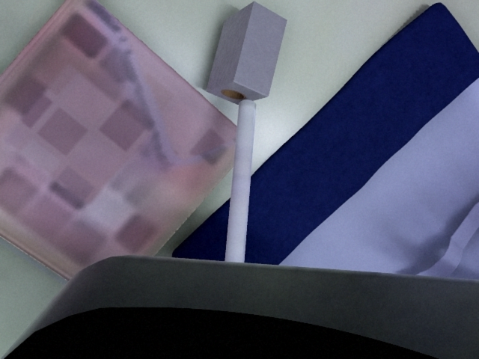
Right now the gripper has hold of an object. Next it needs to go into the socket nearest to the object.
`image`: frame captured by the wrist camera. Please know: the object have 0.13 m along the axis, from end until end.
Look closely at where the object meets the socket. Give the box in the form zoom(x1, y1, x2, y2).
zoom(200, 60, 310, 170)
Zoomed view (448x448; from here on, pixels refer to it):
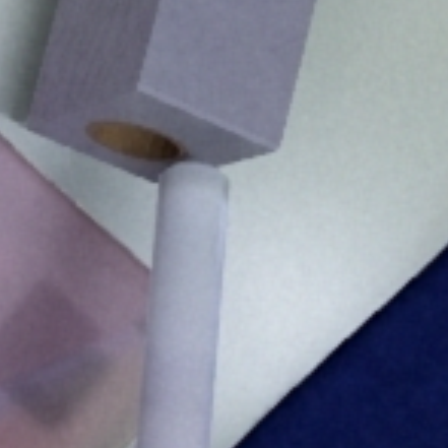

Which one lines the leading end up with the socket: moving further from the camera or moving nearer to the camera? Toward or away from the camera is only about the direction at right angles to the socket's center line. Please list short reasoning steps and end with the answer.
Leading end at (195, 171), socket at (136, 142)
Gap along the axis ≈ 2.8 mm
Pushed straight in, it lands at (201, 145)
Its miss has a component of 13.1 px nearer to the camera
Scale that way ≈ 2.94 px/mm
Offset = 13.1 / 2.94 = 4.5 mm
Final answer: further

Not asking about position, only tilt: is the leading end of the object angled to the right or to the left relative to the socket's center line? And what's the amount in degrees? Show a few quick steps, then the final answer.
Leading end at (195, 171)
20 mm back along its center line: (180, 355)
If it were straight, that would be at (148, 357)
The difference has a component of 28.8 px to the right
At about 9.93 px/mm, that's 28.8 / 9.93 = 2.9 mm
Its rear end leans asin(2.9 / 20) = 8° that way, so its leading end points to the left
Final answer: left, 8°

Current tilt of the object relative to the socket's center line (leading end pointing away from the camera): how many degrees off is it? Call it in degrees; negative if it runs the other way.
+9
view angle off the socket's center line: 73°
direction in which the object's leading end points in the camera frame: [0.08, -0.96, 0.25]
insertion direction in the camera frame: [0.24, -0.97, 0.11]
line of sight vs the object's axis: 65°
